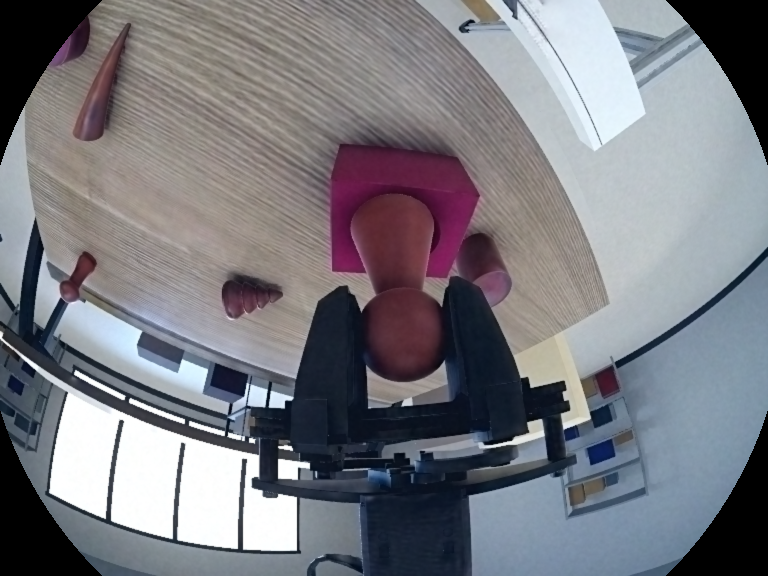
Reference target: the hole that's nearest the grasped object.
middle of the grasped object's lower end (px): (392, 227)
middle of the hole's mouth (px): (399, 237)
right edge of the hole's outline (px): (440, 233)
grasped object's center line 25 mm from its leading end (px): (396, 266)
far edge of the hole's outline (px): (402, 265)
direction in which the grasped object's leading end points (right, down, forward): [-0.04, -0.78, 0.63]
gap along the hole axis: 2.5 mm
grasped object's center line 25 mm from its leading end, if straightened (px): (395, 265)
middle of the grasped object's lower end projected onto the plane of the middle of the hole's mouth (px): (392, 224)

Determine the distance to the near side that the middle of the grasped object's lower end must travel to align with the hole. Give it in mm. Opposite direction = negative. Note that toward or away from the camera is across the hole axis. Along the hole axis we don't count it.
-8.3

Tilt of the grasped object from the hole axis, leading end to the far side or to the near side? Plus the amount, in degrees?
1 degree to the near side

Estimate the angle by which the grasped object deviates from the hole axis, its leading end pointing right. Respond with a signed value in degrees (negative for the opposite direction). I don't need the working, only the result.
0
